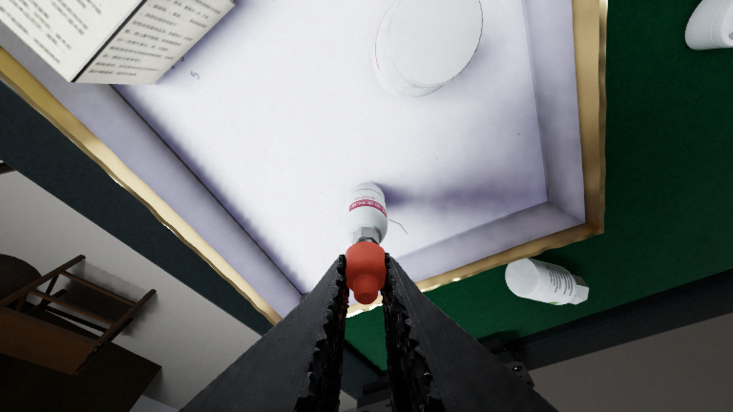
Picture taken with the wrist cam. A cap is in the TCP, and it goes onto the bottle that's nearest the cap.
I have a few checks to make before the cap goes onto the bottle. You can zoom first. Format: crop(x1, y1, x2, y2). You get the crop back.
crop(310, 200, 420, 310)
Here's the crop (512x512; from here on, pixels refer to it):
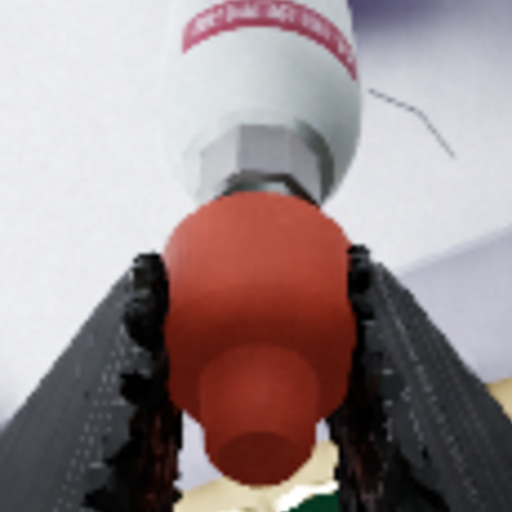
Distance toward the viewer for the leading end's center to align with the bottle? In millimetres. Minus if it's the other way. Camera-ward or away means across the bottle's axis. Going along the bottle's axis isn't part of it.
-5.2
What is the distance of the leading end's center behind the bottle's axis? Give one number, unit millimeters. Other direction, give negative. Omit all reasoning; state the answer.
-5.2
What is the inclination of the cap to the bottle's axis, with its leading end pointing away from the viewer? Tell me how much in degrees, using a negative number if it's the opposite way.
-1
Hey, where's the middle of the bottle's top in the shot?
(257, 222)
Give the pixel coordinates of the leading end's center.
(257, 269)
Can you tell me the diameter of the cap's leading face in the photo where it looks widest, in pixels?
200
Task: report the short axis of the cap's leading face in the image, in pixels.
151
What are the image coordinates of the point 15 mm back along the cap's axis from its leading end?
(258, 396)
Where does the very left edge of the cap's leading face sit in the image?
(157, 270)
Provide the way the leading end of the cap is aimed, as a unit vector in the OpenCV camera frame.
[-0.01, -0.48, 0.87]
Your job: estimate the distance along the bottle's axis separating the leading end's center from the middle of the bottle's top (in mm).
13.4
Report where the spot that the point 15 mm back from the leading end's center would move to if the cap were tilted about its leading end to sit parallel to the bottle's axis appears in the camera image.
(258, 394)
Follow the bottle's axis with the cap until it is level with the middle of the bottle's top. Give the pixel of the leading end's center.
(257, 184)
